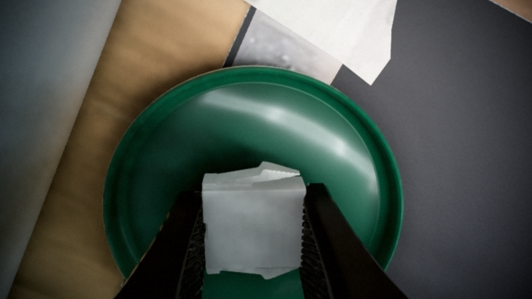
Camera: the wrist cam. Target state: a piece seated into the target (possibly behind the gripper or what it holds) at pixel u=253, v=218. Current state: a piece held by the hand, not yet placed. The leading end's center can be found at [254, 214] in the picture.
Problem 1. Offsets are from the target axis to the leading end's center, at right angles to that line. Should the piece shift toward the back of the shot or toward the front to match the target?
Toward the back
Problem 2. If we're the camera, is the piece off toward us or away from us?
toward us
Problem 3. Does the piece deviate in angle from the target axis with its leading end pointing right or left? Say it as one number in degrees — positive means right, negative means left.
0
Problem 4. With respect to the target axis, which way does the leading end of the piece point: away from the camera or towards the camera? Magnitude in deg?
0°
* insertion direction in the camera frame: [-0.02, -0.26, 0.97]
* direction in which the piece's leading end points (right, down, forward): [-0.02, -0.27, 0.96]
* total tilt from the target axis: 0°
